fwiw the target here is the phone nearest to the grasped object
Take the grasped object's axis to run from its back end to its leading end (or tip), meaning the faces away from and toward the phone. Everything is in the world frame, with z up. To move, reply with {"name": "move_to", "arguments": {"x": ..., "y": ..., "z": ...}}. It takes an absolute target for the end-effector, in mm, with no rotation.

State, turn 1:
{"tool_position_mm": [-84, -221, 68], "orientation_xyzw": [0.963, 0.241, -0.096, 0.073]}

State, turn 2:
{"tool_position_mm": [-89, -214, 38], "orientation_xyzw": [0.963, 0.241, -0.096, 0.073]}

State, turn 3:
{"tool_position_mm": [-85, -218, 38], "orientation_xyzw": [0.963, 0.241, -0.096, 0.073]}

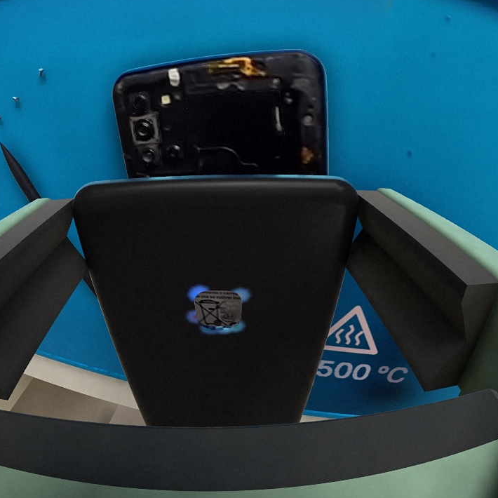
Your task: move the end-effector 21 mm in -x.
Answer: {"name": "move_to", "arguments": {"x": -106, "y": -218, "z": 38}}
